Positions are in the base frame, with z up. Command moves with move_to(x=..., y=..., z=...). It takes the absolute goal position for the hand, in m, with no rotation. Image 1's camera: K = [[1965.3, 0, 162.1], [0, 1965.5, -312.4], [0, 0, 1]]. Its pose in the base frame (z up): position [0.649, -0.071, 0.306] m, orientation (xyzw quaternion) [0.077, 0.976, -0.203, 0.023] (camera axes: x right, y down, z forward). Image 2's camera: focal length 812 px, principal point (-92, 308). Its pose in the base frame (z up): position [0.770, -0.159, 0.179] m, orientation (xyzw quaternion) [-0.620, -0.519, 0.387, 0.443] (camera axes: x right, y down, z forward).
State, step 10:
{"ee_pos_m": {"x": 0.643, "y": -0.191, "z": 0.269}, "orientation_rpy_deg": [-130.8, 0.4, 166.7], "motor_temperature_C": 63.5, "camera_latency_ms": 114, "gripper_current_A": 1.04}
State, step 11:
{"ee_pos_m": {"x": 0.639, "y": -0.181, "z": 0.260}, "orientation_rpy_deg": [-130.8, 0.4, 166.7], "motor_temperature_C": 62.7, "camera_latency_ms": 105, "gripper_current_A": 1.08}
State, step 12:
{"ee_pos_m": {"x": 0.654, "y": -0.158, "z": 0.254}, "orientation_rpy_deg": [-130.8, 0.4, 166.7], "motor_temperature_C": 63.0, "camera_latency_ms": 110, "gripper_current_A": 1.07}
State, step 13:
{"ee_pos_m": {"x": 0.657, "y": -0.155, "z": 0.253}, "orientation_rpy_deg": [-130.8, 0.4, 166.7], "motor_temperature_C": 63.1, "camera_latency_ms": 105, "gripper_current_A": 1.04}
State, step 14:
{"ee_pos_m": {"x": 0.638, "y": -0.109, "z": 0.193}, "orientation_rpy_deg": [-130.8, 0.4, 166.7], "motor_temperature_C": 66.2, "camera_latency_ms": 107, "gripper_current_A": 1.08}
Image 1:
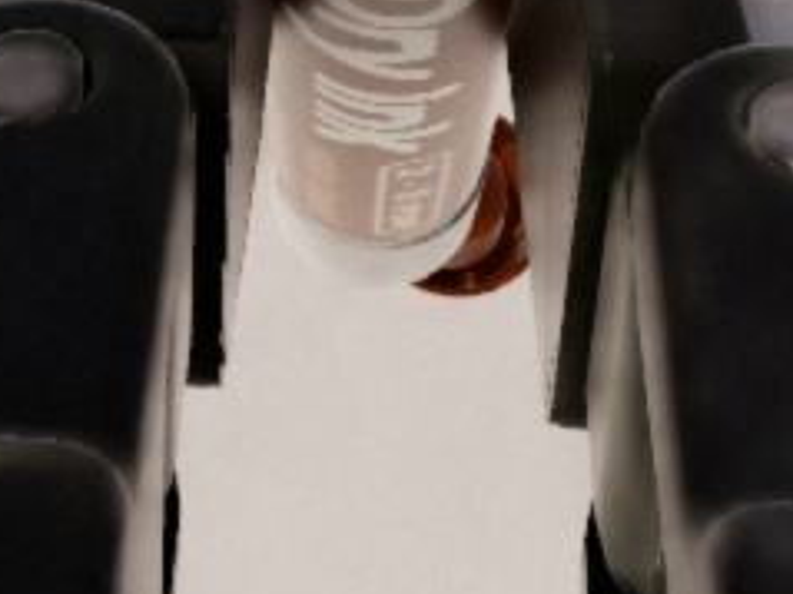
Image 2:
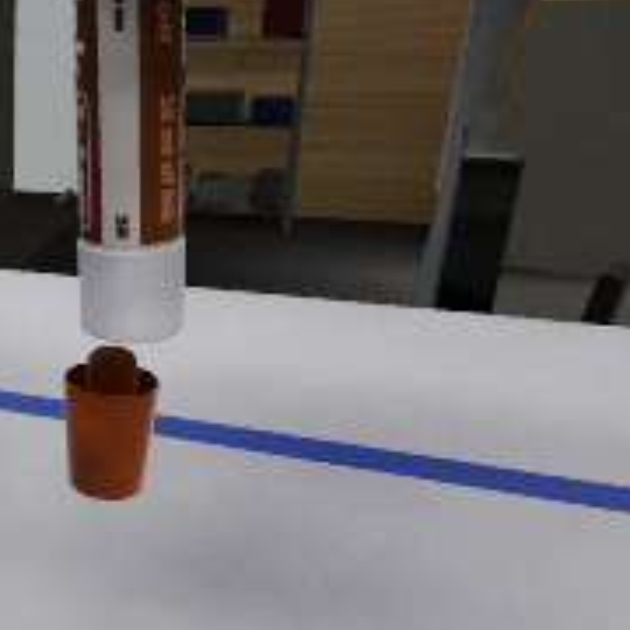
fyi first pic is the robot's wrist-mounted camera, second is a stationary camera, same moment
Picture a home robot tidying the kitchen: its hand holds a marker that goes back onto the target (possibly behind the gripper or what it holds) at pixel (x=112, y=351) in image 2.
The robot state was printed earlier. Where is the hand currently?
{"x": 0.638, "y": -0.109, "z": 0.193}
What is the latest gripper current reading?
1.08 A
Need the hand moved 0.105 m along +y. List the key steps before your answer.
Now at {"x": 0.638, "y": -0.109, "z": 0.193}
Move by {"x": 0.000, "y": 0.105, "z": 0.000}
x: 0.638 + 0.000 = 0.638
y: -0.109 + 0.105 = -0.004
z: 0.193 + 0.000 = 0.193
=> move_to(x=0.638, y=-0.004, z=0.193)
